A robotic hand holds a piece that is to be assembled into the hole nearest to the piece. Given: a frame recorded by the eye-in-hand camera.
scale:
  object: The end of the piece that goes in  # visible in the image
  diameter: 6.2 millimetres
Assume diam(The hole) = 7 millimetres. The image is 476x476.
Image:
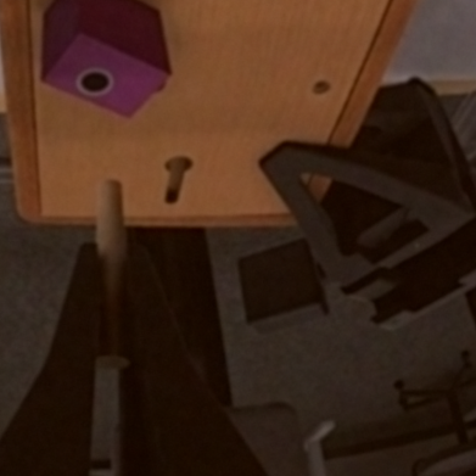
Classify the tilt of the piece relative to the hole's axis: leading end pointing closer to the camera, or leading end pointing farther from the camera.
closer

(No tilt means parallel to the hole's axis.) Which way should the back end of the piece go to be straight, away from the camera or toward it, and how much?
Toward the camera, 3 degrees.

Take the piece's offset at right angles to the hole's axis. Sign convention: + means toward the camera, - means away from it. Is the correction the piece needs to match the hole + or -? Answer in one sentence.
The correction is +.

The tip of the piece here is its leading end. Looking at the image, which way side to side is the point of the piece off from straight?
Right

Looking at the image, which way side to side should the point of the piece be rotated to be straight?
Left

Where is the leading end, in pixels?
(110, 185)

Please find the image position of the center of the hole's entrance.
(95, 82)

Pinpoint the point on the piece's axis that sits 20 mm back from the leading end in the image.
(110, 267)

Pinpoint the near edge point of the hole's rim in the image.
(94, 71)

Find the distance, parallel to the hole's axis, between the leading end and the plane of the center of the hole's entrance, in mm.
26.8 mm

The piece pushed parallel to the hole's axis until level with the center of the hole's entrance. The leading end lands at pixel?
(104, 99)

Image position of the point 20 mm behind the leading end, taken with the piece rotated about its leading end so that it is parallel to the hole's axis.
(116, 264)
